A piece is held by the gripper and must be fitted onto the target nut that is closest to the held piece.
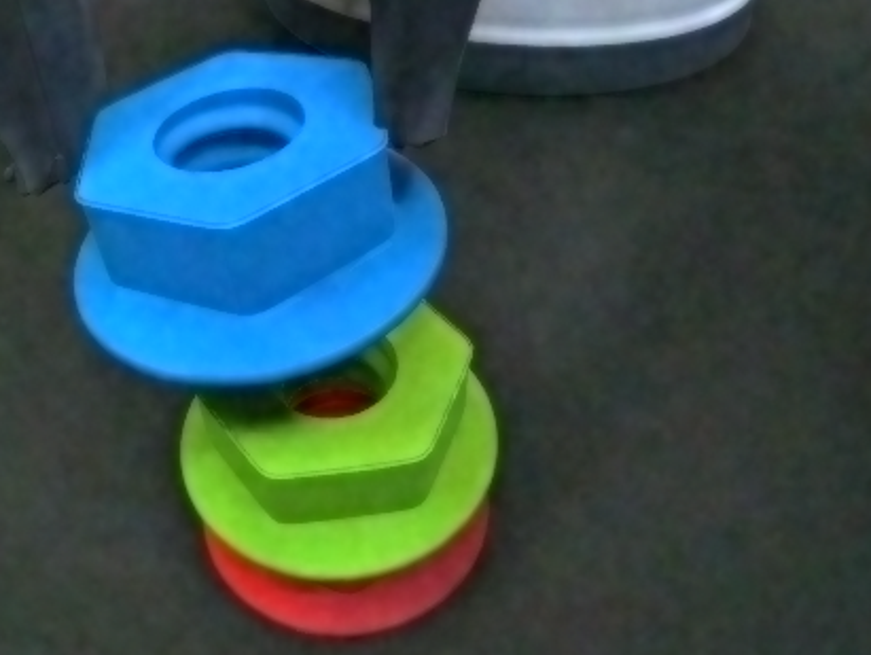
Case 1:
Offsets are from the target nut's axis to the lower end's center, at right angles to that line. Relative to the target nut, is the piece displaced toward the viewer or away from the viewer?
Away from the viewer
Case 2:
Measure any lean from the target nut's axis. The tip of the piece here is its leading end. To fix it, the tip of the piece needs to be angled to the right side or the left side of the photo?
It needs to be angled to the left side.
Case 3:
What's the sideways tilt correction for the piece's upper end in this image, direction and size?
Right, 4°
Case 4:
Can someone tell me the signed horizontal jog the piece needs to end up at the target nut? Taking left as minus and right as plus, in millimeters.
+5.4 mm
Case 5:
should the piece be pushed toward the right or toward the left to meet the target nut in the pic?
toward the right
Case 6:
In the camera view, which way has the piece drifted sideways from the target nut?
To the left
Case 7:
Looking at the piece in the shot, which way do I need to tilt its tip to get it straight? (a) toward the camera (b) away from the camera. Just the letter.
b
